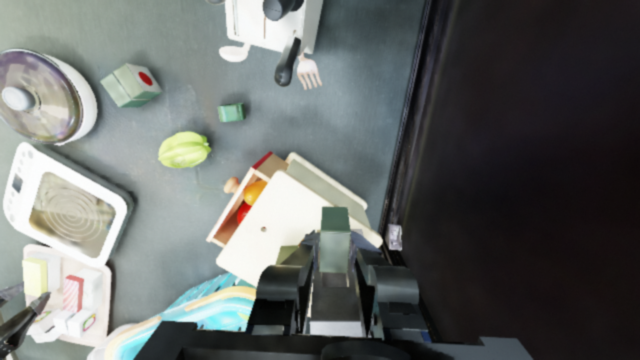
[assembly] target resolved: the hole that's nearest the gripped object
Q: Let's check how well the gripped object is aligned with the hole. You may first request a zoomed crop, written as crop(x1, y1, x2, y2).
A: crop(250, 170, 400, 320)
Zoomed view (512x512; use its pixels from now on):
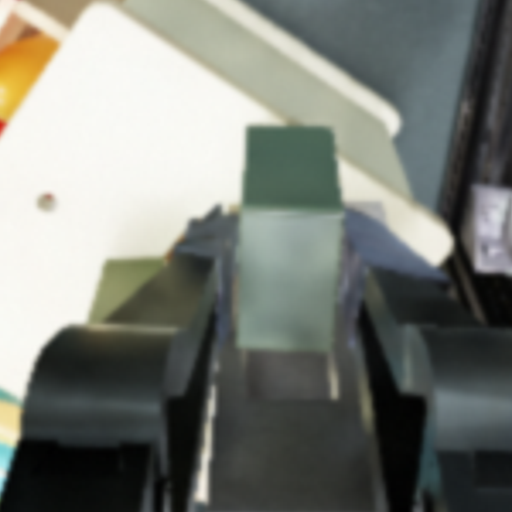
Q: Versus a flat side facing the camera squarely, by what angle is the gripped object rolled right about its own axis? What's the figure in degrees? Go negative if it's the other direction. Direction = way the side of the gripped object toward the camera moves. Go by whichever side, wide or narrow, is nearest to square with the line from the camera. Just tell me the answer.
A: 2
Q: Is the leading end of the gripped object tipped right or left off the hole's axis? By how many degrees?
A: left, 3°
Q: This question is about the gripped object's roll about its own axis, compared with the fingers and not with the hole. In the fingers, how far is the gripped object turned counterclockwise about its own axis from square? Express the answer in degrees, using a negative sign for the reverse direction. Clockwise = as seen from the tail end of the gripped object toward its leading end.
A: -1
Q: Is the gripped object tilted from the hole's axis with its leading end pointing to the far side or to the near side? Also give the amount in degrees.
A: far side, 4°
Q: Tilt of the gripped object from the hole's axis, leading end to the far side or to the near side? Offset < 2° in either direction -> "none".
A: far side
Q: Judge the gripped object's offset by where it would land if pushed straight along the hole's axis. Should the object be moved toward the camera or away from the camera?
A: away from the camera
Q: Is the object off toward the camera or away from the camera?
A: toward the camera
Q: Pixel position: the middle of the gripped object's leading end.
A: [284, 296]
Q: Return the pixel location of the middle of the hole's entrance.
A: [287, 342]
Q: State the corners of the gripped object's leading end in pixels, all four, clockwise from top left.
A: [243, 246], [324, 250], [332, 356], [236, 351]
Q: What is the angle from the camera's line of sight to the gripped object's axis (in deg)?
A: 50°
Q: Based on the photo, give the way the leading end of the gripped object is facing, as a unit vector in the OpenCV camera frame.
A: [-0.02, 0.93, 0.38]
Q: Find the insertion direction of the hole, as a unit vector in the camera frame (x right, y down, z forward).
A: [0.03, 0.95, 0.31]
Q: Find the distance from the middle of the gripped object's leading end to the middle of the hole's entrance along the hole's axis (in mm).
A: 19 mm
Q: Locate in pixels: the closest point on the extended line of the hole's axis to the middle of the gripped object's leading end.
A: [286, 279]
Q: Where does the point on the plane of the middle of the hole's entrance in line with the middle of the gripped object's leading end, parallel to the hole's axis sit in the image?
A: [285, 361]
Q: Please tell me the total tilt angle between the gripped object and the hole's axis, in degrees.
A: 5°
